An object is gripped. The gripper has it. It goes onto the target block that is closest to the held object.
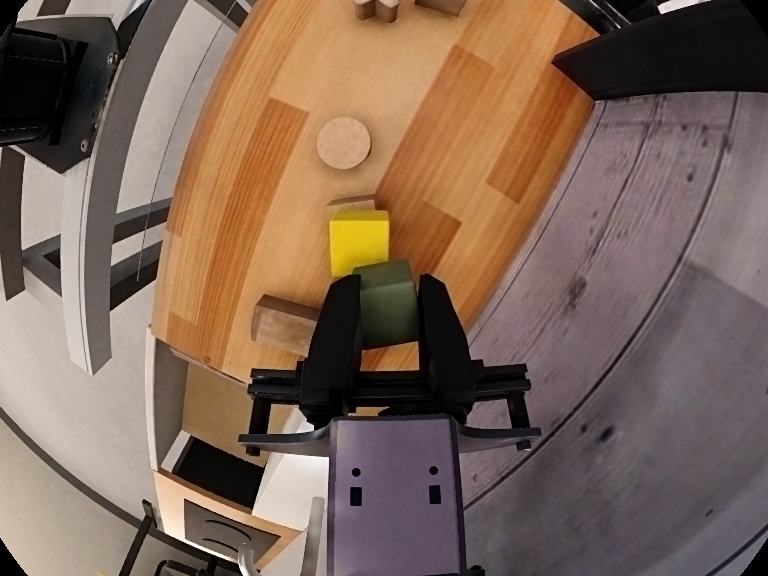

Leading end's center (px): [385, 289]
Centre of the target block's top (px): [359, 250]
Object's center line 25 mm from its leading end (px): [386, 315]
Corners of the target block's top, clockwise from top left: [328, 220], [389, 220], [389, 278], [331, 278]
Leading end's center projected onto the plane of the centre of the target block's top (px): [385, 286]
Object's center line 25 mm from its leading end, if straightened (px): [386, 313]
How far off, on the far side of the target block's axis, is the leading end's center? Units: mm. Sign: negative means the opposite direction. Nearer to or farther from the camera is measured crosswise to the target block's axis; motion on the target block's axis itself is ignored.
17.3
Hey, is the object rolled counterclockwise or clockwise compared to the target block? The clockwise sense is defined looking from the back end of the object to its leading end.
Counterclockwise
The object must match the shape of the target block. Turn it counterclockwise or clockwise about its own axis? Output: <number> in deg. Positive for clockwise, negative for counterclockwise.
11.1
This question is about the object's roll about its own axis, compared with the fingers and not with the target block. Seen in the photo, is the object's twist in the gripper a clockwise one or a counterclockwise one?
It's a counterclockwise twist.
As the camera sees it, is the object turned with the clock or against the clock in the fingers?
against
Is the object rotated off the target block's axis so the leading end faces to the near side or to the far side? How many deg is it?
Near side, 2.3°
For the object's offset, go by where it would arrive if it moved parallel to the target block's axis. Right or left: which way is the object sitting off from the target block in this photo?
right
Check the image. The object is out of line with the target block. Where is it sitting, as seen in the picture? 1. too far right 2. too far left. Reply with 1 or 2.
1
